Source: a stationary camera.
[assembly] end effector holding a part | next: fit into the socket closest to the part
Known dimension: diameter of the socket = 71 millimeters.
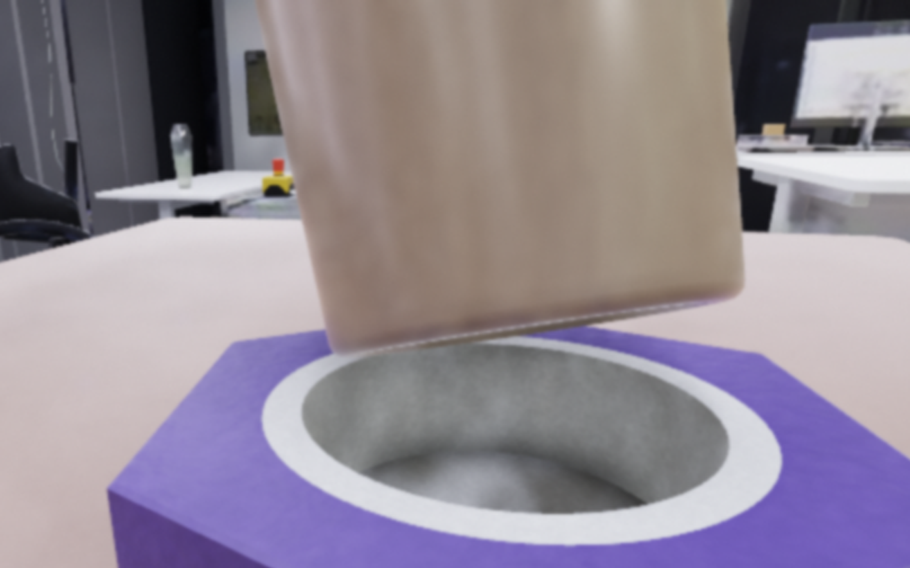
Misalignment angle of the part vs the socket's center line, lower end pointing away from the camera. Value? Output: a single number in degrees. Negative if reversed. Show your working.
If it were straight, the part would be seen about 73° from end-on
It's seen about 91° from end-on
Its top leans 91 - 73 = 18° away from the camera, so its lower end points towards the camera
=> -18
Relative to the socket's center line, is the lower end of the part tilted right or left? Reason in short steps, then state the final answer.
Lower end at x=523, y=332
50 mm back along its center line: x=481, y=46
If it were straight, that would be at x=549, y=8
The difference has a component of 68.5 px left
At about 6.42 px/mm, that's 68.5 / 6.42 = 10.7 mm
Its top leans asin(10.7 / 50) = 12° that way, so its lower end points right
=> right
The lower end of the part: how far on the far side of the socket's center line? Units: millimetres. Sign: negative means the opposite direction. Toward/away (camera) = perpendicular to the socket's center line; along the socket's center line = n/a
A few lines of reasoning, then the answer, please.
Lower end at x=523, y=332, socket at x=501, y=405
Gap along the axis ≈ 13.4 mm
Pushed straight in, it lands at x=518, y=404
Its miss has a component of 2.8 px away from the camera
Scale that way ≈ 2.16 px/mm
Offset = 2.8 / 2.16 = 1.3 mm
=> 1.3
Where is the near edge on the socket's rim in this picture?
x=491, y=510
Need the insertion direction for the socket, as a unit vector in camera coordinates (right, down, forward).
[0.01, 0.94, 0.33]
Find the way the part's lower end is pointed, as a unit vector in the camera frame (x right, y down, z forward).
[0.14, 0.99, -0.02]
